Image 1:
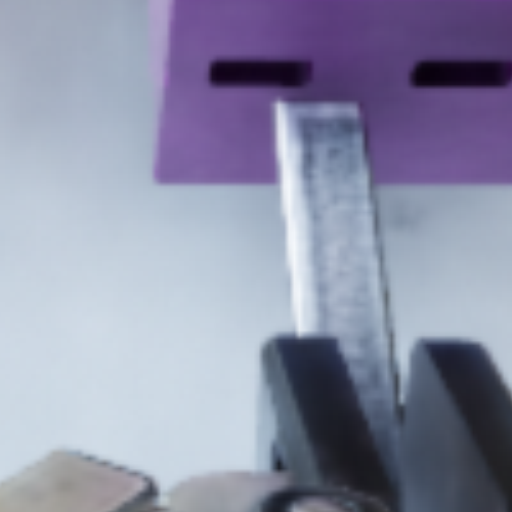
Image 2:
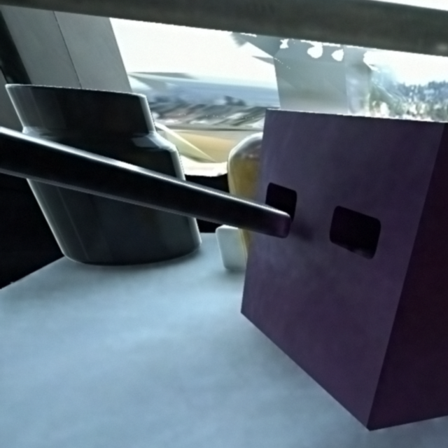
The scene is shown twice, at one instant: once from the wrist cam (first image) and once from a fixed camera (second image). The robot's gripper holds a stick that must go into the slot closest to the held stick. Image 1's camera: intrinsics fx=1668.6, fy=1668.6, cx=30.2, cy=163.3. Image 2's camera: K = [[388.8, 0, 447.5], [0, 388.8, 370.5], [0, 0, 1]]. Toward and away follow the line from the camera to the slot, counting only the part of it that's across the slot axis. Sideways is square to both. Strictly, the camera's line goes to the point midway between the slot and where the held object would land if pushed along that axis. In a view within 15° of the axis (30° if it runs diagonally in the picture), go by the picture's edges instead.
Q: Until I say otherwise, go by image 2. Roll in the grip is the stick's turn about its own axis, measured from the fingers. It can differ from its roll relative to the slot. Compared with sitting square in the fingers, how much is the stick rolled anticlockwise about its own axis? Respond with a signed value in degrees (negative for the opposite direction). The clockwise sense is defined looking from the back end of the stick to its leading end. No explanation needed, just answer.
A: 1

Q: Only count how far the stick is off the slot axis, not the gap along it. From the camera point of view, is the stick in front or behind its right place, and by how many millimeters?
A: In front, 7 mm

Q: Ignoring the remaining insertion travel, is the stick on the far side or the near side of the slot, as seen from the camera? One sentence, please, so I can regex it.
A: It is on the near side.

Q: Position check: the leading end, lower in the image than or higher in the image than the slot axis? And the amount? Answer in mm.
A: Lower, 3 mm
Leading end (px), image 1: (317, 106)
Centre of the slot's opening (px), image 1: (260, 73)
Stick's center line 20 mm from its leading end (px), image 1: (333, 249)
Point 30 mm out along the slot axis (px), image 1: (277, 295)
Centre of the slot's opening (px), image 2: (280, 202)
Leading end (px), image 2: (278, 221)
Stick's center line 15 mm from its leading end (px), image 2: (167, 192)
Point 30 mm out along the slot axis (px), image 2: (32, 133)
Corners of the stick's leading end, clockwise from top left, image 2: (266, 203), (295, 215), (290, 241), (262, 227)
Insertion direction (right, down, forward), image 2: [0.67, -0.05, 0.74]
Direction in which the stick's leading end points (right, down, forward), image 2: [0.66, -0.03, 0.75]
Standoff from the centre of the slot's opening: 3 mm
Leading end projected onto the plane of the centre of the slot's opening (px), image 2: (295, 225)
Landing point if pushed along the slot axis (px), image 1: (315, 86)

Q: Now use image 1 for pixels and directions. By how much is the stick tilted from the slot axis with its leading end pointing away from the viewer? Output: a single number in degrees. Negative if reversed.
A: 1

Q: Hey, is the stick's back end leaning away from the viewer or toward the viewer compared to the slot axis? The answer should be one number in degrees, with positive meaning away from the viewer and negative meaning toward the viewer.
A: -1
